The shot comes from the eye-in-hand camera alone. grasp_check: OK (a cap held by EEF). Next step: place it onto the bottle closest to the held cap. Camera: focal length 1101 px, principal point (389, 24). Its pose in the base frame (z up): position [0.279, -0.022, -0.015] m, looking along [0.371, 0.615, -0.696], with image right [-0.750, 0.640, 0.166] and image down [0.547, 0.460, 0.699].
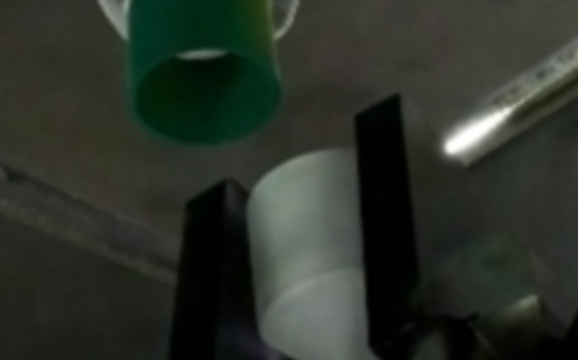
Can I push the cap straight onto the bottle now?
Not yet. Move the cap 15.1 mm left and 10.7 mm toward the camera. Then guide it straight on.
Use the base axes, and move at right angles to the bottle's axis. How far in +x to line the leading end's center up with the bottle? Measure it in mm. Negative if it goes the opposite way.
4.4
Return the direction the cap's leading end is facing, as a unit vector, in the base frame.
[0.01, 0.01, -1.00]
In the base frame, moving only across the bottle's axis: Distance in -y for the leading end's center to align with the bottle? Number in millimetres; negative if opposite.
18.0
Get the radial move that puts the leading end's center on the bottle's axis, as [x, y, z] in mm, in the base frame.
[4.4, -18.0, 0.0]
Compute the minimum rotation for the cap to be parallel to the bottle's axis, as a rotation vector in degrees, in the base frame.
[-1, 1, 0]
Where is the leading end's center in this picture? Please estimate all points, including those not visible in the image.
(331, 202)
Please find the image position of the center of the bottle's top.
(205, 98)
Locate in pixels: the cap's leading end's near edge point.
(328, 148)
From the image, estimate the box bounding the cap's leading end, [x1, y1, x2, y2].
[246, 147, 415, 252]
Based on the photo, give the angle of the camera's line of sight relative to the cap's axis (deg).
53 deg
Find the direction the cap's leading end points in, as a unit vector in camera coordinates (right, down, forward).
[-0.17, -0.69, 0.71]
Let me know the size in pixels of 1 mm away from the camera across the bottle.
5.0
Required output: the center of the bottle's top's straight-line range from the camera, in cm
14.9 cm
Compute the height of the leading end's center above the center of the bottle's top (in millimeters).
11.8 mm
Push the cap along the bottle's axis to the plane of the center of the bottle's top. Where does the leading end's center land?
(321, 135)
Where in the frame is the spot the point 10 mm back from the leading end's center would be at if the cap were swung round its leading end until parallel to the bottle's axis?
(341, 265)
